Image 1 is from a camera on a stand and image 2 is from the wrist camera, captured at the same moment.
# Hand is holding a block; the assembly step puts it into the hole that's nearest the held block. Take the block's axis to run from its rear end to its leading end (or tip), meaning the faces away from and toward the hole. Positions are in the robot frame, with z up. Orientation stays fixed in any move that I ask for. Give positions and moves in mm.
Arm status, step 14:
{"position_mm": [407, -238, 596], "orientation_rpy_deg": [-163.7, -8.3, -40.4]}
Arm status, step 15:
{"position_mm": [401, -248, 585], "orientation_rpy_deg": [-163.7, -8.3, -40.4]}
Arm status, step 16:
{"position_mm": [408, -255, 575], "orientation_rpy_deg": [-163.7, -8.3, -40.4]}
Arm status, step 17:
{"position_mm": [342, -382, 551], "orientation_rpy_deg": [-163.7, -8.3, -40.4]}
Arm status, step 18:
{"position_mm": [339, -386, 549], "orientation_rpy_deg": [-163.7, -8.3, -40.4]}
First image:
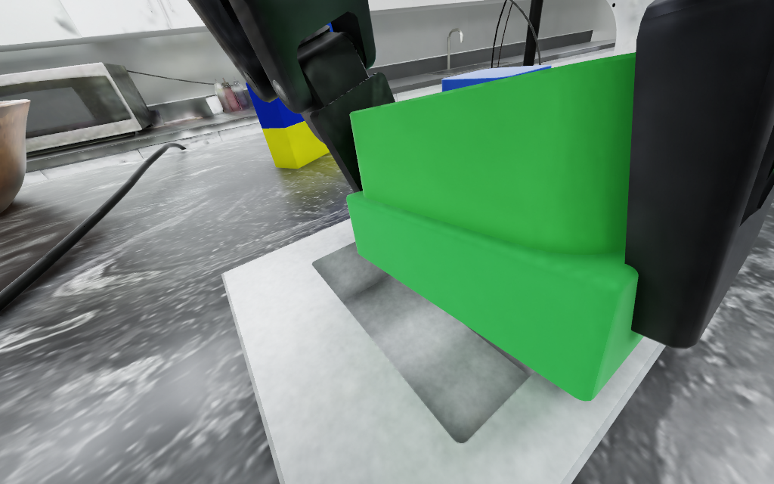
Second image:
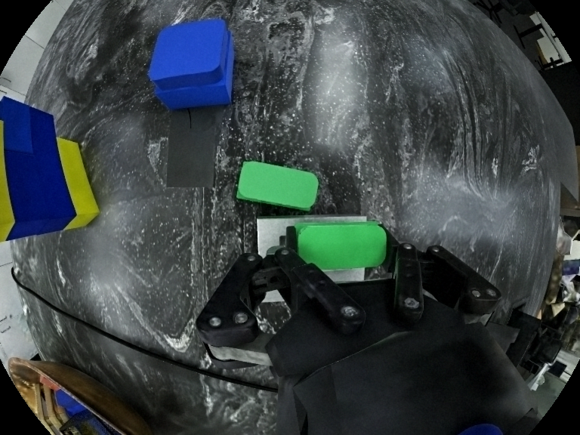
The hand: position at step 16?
[408, -255, 575]

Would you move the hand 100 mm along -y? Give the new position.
[339, -486, 549]

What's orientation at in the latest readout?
[-163.7, -8.3, -40.4]
